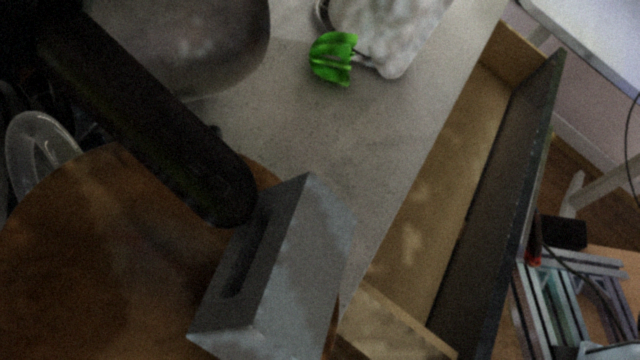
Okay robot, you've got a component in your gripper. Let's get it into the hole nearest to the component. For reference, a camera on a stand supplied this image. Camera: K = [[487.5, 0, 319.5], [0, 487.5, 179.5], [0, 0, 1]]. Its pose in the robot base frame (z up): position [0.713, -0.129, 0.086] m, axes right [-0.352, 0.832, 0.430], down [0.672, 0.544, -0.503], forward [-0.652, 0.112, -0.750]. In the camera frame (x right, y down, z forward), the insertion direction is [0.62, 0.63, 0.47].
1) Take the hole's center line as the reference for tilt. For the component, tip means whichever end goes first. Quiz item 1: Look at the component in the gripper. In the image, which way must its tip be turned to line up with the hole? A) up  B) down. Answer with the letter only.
A
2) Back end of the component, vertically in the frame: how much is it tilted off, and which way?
2°, up
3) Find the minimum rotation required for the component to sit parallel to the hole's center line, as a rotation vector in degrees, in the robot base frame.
[3, 1, 1]
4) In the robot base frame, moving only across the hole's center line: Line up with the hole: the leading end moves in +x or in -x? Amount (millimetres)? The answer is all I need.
14.3 mm +x
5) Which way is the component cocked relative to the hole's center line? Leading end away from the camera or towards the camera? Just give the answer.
away
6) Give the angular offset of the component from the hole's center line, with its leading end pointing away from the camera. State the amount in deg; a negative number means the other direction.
2
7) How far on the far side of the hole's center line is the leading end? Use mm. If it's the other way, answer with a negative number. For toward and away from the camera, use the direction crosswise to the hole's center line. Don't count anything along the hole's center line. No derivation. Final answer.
12.8
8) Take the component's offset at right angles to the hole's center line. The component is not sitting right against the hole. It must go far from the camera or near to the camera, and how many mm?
Near to the camera, by 12.8 mm.
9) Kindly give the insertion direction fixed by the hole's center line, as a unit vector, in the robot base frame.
[-0.10, 0.91, -0.40]
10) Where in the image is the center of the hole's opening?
(247, 251)
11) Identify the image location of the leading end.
(251, 213)
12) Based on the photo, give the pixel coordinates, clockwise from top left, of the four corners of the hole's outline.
(255, 213), (275, 206), (238, 296), (217, 300)
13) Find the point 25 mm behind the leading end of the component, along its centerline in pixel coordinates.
(192, 158)
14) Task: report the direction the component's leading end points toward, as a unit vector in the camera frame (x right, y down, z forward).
[0.58, 0.65, 0.49]
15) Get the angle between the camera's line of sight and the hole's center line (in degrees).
63
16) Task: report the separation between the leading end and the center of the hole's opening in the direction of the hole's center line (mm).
1.0
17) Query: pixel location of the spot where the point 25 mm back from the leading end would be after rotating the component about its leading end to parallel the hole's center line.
(189, 160)
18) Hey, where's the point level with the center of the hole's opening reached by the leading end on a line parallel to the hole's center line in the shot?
(253, 215)
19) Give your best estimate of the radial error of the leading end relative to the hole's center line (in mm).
15.6
